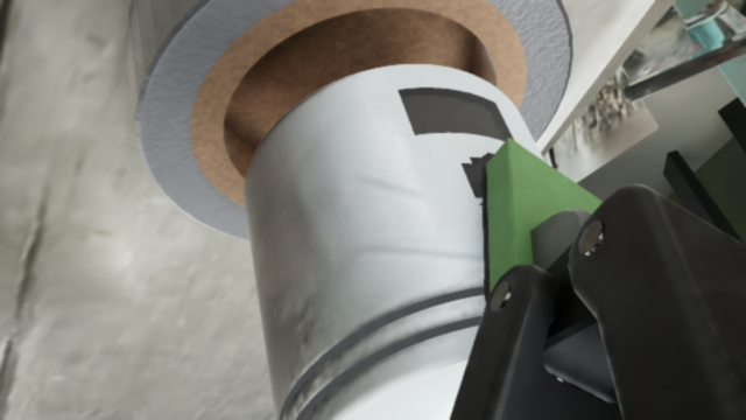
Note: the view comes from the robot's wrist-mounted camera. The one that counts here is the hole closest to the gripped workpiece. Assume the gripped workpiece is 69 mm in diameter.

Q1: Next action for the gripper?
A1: Swing the gripped workpiece's back end 8° away from the camera, pivoting on its leading end. Move the gripped workpiece 1.2 mm left and 0.5 mm toward the camera. Then slide it straight in.
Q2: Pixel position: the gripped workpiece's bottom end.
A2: (389,185)
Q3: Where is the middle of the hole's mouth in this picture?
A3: (363,118)
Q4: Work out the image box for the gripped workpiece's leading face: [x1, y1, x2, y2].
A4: [244, 64, 529, 281]
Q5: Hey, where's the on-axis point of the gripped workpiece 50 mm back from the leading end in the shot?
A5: (445,357)
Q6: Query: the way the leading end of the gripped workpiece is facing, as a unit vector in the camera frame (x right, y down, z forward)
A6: [-0.20, -0.70, 0.69]
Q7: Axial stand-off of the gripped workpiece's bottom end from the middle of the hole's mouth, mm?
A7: 21.8 mm
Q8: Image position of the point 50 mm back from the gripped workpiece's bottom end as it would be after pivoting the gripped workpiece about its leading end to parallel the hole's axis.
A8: (451,373)
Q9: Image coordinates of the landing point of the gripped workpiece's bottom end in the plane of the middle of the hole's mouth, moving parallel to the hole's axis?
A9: (368,118)
